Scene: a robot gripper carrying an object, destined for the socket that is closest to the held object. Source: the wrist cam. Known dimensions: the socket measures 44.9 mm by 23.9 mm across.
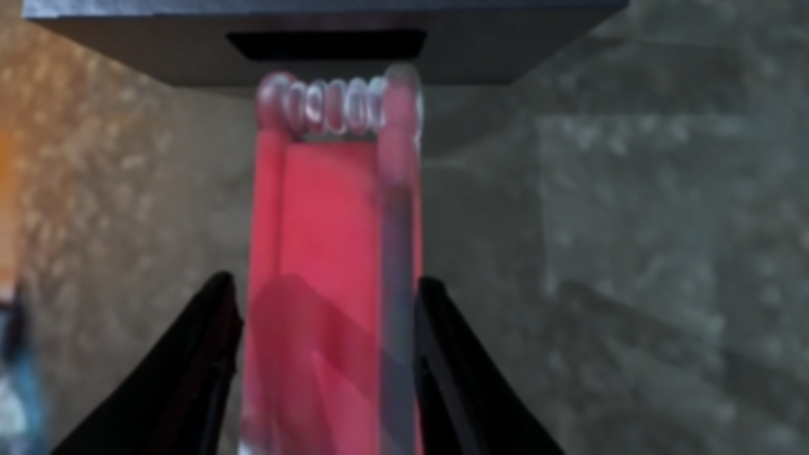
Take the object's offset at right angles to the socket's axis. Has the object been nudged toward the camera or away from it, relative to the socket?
Away from it
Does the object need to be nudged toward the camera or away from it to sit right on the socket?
Toward it
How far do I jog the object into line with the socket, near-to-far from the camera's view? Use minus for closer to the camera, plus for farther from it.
-14.3 mm
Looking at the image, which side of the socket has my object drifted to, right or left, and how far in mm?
Right, 3.1 mm
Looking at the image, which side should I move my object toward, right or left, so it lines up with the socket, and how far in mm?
Left, 3.1 mm
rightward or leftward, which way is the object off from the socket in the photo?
rightward
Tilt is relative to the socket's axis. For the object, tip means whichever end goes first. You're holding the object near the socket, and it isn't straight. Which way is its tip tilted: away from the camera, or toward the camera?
away
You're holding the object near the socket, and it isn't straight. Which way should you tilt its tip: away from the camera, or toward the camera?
toward
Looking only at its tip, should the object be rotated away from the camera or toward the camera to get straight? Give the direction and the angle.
Toward the camera, 1.9°
